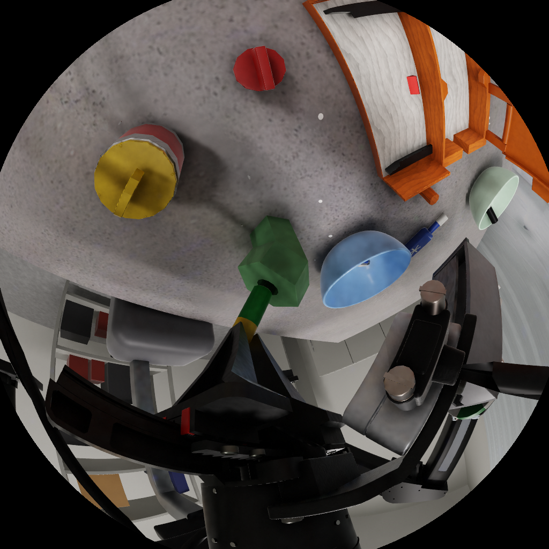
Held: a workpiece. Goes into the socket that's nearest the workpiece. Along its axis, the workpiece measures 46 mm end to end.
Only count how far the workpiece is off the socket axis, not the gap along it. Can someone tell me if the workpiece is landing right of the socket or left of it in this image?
It's landing left of it.

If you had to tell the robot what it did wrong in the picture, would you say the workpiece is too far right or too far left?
I'd say it's too far left.

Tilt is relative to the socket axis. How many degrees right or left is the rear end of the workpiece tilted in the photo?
5.3° right.
